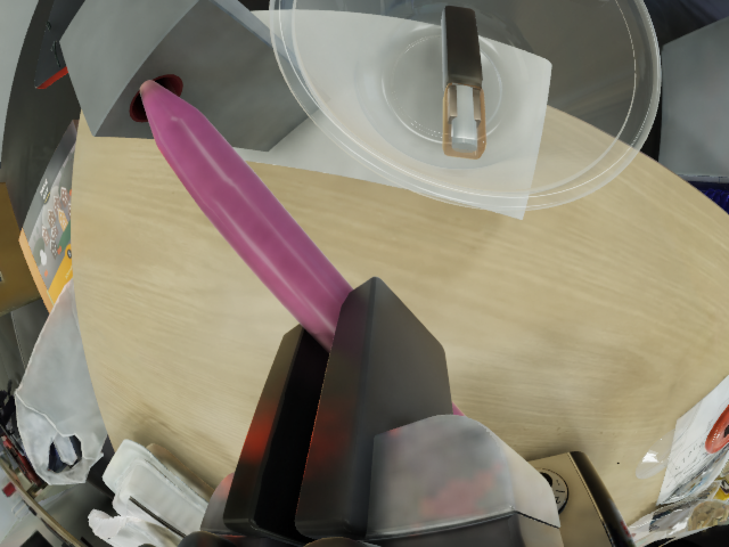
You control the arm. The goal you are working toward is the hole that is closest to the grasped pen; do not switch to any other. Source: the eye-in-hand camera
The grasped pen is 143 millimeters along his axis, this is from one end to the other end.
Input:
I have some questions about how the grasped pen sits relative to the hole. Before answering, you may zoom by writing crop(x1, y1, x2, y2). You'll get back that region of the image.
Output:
crop(0, 0, 290, 290)
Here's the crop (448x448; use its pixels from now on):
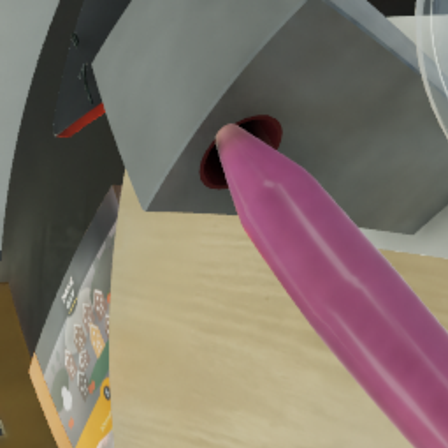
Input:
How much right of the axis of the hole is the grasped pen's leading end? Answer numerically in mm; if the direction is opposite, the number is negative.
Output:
-0.5
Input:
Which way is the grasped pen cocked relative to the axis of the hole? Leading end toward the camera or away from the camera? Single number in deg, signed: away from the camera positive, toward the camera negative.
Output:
-4.3
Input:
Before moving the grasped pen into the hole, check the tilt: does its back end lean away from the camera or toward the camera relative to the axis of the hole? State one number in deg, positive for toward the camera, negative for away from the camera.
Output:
-4.3
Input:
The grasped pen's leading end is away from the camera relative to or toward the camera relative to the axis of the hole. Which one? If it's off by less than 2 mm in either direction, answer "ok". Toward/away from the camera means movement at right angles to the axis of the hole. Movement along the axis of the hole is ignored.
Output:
Toward
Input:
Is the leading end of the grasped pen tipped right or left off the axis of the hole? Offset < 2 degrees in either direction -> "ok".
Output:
Left
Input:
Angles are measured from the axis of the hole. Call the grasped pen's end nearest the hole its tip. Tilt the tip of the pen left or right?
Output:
Right
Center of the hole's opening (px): (241, 153)
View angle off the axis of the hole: 51.3 degrees
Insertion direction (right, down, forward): [-0.58, -0.80, -0.15]
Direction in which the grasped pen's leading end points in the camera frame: [-0.62, -0.75, -0.24]
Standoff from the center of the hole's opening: 2.7 mm
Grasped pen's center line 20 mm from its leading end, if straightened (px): (293, 247)
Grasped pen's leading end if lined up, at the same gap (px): (248, 165)
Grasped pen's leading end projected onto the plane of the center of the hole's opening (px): (216, 118)
